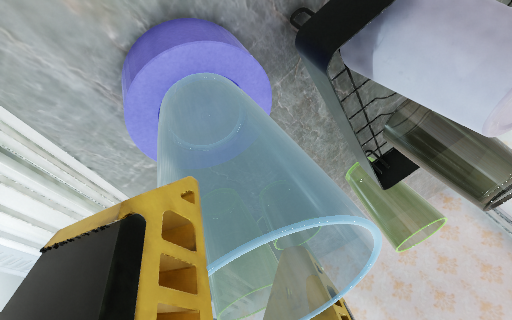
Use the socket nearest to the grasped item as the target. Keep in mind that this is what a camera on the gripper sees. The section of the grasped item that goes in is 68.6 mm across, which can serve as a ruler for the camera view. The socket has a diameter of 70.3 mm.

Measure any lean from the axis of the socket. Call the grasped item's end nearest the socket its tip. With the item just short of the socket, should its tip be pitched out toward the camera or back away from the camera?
Out toward the camera
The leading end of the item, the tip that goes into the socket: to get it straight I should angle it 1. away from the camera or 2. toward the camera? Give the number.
2
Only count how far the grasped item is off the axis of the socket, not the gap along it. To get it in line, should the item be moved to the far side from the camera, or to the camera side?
To the far side from the camera, 5 mm.
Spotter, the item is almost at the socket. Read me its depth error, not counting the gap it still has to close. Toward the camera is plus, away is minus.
+5 mm
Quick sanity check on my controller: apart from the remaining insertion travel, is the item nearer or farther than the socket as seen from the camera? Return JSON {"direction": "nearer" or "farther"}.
{"direction": "nearer"}
